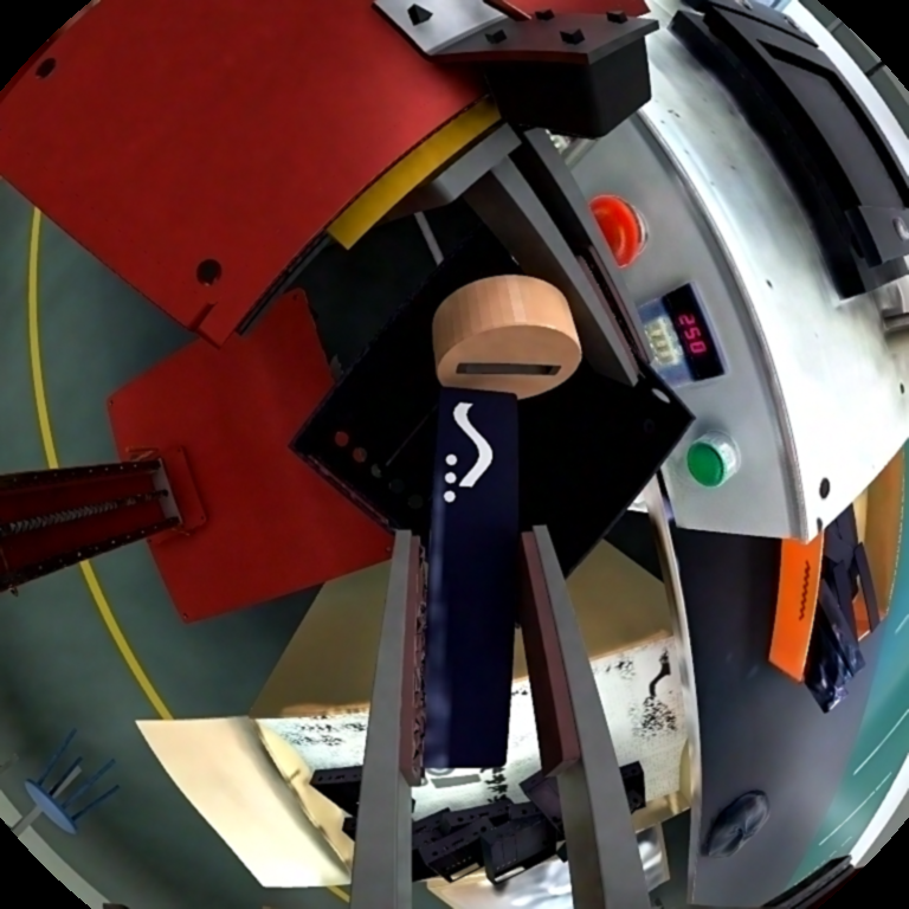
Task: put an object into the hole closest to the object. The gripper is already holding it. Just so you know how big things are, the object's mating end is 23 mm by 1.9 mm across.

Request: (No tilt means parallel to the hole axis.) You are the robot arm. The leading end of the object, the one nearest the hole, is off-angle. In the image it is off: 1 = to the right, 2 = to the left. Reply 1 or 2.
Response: 1

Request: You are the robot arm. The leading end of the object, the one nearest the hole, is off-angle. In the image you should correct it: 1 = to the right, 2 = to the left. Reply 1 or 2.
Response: 2

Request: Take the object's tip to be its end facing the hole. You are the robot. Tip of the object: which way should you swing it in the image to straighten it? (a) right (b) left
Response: b

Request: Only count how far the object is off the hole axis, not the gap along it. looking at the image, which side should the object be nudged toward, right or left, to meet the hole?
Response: right

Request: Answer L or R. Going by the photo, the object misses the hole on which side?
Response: L

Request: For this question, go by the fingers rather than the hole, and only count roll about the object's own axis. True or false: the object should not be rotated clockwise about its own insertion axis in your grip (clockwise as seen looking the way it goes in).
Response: True

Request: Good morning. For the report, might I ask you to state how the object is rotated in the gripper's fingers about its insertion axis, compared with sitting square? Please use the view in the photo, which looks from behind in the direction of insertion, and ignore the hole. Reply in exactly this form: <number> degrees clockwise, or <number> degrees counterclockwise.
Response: 5.4 degrees clockwise

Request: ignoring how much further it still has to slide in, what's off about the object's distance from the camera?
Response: it's too far

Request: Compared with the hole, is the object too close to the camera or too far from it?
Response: Too far

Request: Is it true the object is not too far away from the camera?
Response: No
